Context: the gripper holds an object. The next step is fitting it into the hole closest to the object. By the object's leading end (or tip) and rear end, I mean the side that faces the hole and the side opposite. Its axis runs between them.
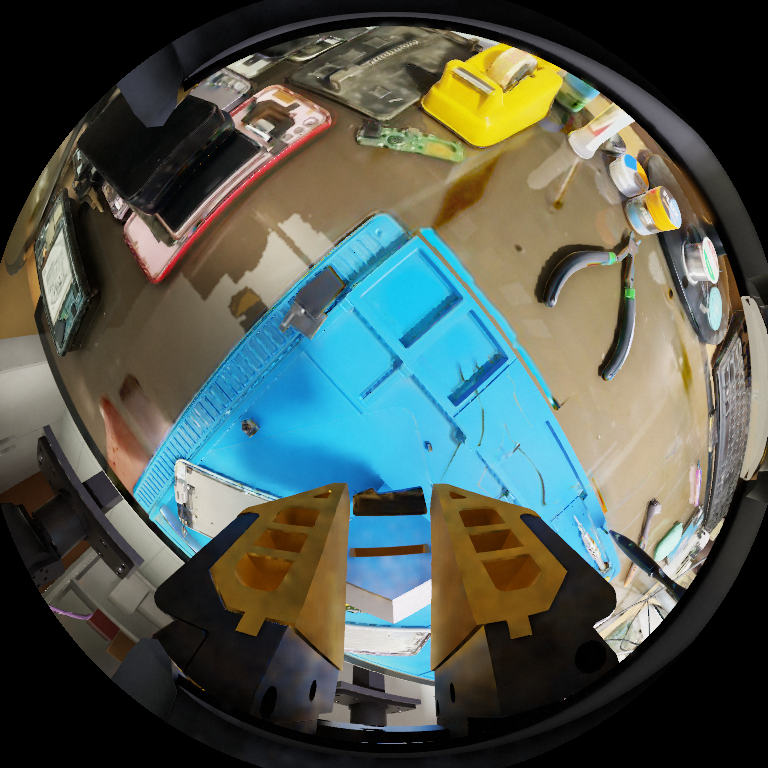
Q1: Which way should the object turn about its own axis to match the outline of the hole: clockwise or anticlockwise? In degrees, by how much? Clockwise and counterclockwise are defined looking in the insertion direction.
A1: Anticlockwise, 3 deg
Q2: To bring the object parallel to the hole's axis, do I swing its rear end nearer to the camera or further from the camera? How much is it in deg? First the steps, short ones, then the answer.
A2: Leading end at (390, 514)
10 mm back along its center line: (389, 490)
If it were straight, that would be at (389, 492)
The difference has a component of 2.3 px further from the camera
At about 1.55 px/mm, that's 2.3 / 1.55 = 1.5 mm
Its rear end leans asin(1.5 / 10) = 9° that way, so its leading end points nearer to the camera
=> Nearer, 9 deg
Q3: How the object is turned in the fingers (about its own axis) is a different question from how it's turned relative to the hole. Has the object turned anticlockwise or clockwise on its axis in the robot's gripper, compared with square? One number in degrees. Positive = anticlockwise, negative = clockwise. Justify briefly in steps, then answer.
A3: Across its leading end, its midline runs from (354, 514) to (426, 513)
Square in the fingers, that would run from (354, 514) to (426, 513)
So it's rolled about 0°
=> 0
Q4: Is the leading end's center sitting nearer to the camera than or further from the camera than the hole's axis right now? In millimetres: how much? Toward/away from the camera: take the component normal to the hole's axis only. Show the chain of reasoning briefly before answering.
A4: Leading end at (390, 514), hole at (389, 551)
Gap along the axis ≈ 24.5 mm
Pushed straight in, it lands at (392, 559)
Its miss has a component of 8.4 px nearer to the camera
Scale that way ≈ 1.65 px/mm
Offset = 8.4 / 1.65 = 5.1 mm
=> Nearer, 5.1 mm
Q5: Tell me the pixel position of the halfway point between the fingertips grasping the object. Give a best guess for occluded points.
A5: (390, 491)
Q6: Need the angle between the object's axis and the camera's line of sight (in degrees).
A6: 60 deg
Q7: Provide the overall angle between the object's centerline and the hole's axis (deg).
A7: 8 deg
